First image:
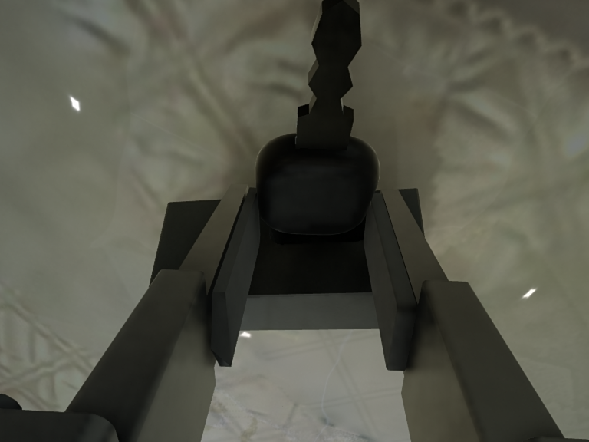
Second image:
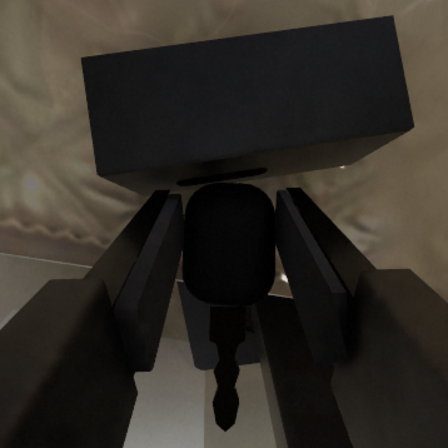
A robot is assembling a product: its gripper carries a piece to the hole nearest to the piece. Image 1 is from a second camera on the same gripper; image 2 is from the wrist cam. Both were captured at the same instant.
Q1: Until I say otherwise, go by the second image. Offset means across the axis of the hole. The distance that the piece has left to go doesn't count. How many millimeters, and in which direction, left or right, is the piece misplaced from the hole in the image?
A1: 2.4 mm, right

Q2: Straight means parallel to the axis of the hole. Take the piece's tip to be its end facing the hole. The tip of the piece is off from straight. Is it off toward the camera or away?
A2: away

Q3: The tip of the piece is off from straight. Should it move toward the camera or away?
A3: toward

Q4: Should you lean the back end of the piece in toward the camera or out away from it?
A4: away

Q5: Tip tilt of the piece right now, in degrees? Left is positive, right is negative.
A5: -10.4°
